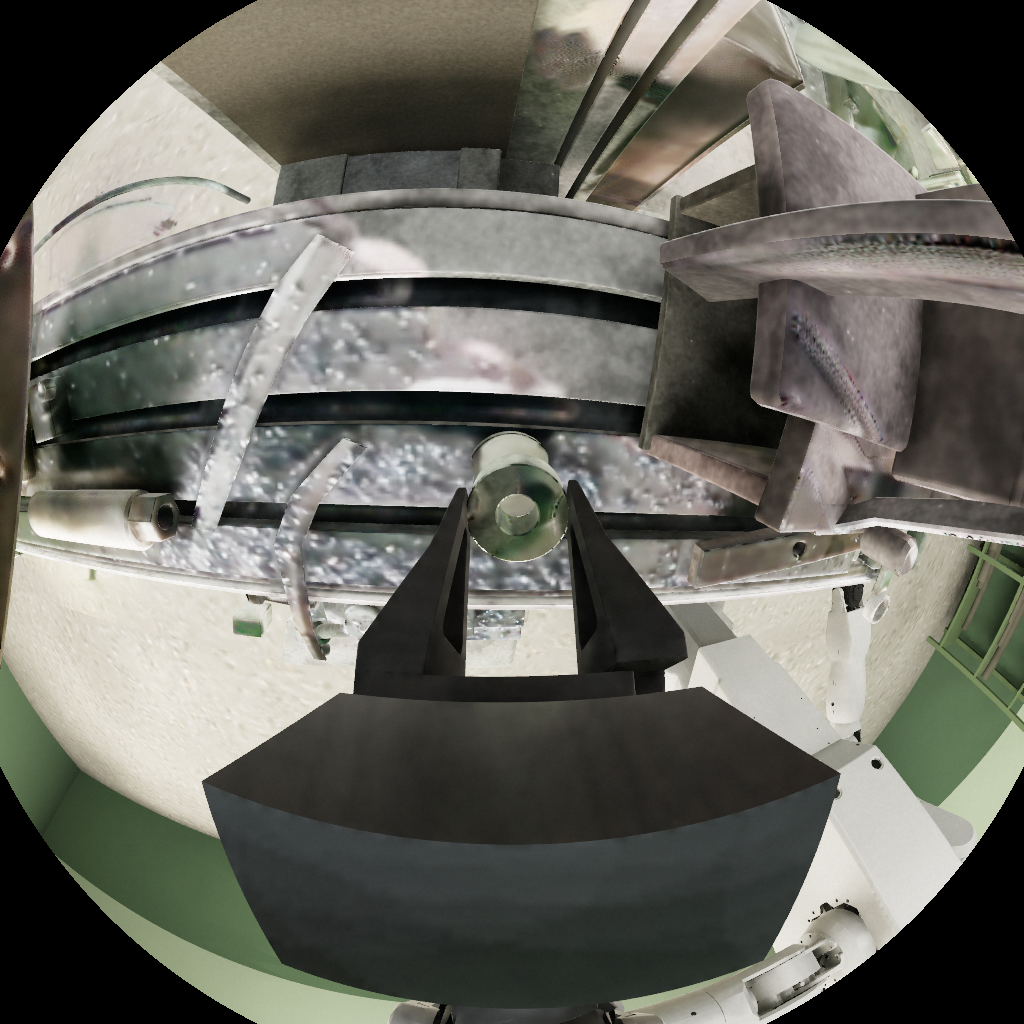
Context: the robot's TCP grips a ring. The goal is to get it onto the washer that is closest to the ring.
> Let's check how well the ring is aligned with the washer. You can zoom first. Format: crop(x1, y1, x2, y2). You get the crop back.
crop(430, 410, 600, 580)
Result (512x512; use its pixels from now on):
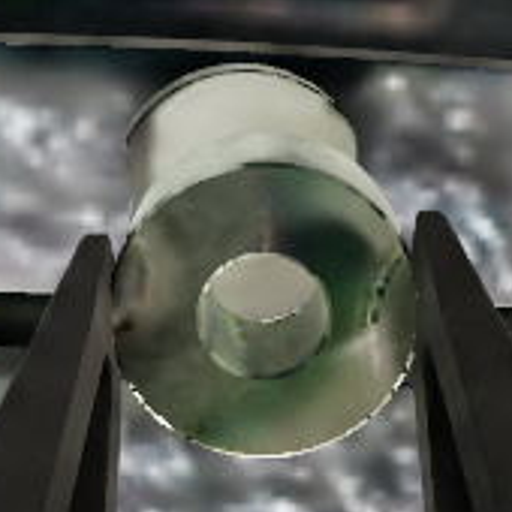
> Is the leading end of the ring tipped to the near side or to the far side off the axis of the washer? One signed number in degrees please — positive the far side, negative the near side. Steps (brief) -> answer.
If it were straight, the ring would be seen about 20° from end-on
It's seen about 17° from end-on
Its rear end leans 20 - 17 = 3° to the near side, so its leading end points to the far side
So: +3
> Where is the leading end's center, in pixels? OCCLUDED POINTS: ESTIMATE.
(264, 268)
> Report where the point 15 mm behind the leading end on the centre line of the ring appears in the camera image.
(264, 302)
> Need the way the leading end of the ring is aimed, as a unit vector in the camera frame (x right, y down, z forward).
[0.02, -0.33, 0.94]
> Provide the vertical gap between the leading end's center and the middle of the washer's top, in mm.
36.7
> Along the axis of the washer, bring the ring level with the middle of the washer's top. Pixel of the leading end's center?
(242, 199)
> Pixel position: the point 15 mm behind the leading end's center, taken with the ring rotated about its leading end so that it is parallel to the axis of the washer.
(276, 305)
